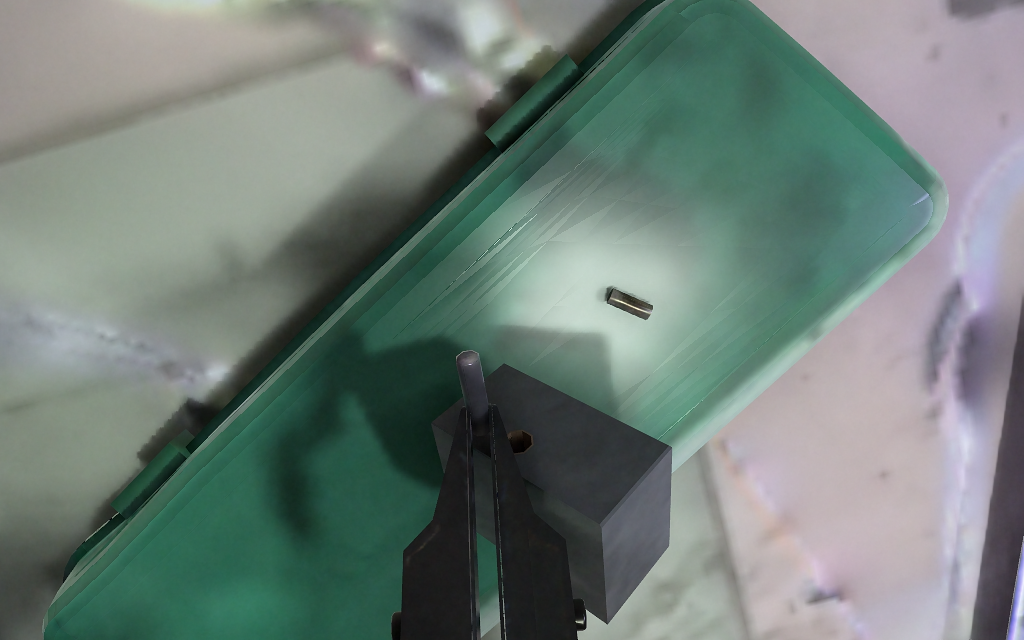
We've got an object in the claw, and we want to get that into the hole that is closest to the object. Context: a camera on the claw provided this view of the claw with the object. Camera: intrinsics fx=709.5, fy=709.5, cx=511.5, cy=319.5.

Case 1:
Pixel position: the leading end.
(481, 428)
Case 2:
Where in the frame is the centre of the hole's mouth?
(517, 442)
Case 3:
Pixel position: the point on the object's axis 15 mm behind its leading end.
(470, 375)
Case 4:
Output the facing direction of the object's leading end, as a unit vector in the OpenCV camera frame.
[0.12, 0.79, 0.60]
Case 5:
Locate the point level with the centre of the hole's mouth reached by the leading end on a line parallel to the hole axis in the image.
(484, 442)
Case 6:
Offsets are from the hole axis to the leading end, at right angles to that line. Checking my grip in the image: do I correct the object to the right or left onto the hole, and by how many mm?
Right, 6.9 mm
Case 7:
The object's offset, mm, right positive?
-6.9 mm
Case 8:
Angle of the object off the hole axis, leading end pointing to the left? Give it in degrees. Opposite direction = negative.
0
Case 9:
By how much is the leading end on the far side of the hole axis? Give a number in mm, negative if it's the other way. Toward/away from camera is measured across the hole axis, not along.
1.6
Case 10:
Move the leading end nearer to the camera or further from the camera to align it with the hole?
nearer
